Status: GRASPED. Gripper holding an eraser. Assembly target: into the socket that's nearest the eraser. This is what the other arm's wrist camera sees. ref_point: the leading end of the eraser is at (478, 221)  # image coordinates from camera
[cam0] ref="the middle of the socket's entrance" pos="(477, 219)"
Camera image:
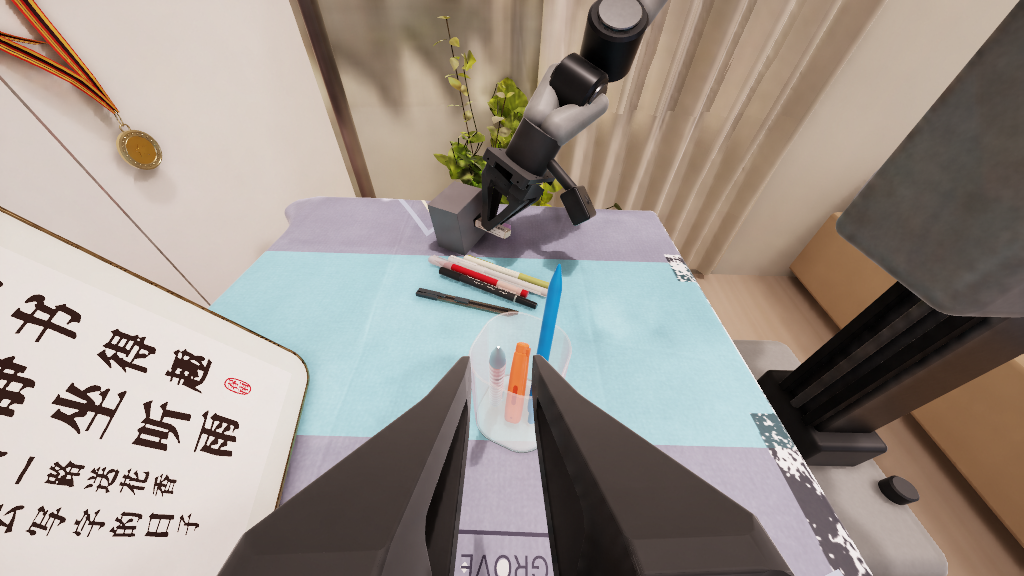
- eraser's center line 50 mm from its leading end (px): (507, 234)
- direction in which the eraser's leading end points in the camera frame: [-0.86, -0.42, 0.29]
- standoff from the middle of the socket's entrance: 1.5 mm
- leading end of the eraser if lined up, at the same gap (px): (478, 220)
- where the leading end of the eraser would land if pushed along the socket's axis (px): (477, 220)
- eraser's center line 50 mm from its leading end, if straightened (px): (508, 231)
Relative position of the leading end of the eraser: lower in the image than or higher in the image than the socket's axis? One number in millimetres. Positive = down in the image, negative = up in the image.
1.5
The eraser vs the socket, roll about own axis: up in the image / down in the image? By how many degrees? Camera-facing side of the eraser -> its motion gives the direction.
Can't tell exactly from this view: somewhere between 31° up and 10° down. A closer look or another angle would help.
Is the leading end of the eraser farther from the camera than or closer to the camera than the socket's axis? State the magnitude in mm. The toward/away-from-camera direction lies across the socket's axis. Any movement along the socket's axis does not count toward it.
Can't tell exactly from this view: somewhere between 6.0 mm closer and 7.0 mm farther. I'd look again from closer, or from another side.
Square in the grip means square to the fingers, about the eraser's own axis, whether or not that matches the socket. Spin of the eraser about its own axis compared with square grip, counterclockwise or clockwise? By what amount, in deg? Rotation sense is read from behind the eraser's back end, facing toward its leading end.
Hard to tell from this view: probably between 9° clockwise and 32° counterclockwise. I'd look again from closer, or from another side.
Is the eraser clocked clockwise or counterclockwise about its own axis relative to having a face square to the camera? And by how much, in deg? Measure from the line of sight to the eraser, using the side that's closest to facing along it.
Hard to tell from this view: somewhere between 6° counterclockwise and 47° counterclockwise. I'd look again from closer, or from another side.
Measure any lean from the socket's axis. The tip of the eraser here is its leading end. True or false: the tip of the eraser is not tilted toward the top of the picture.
False
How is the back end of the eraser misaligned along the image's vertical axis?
Tilted down
